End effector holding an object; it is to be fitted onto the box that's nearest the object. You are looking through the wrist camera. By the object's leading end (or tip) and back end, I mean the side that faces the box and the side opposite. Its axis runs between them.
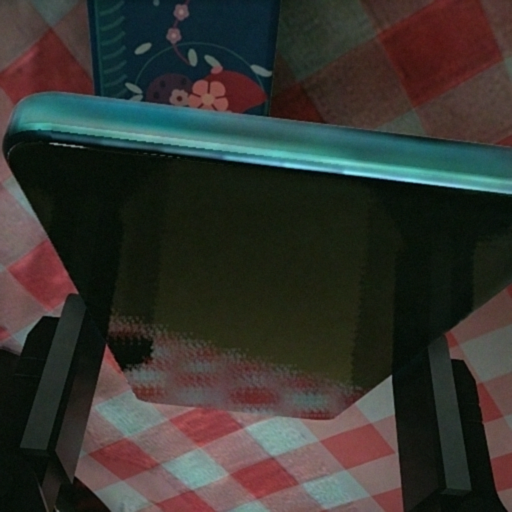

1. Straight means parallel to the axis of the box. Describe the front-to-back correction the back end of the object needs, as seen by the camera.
Leaning toward the camera
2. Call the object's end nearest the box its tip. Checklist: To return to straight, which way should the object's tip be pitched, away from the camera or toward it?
The tip should be pitched 28.8° away from the camera.
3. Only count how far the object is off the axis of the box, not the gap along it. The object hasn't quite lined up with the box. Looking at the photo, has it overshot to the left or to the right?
It has overshot to the right.
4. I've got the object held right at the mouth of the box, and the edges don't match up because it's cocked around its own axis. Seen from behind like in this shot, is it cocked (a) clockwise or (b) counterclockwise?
a
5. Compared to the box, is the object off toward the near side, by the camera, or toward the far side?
Toward the far side, 13 mm.
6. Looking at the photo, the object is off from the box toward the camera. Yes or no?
No
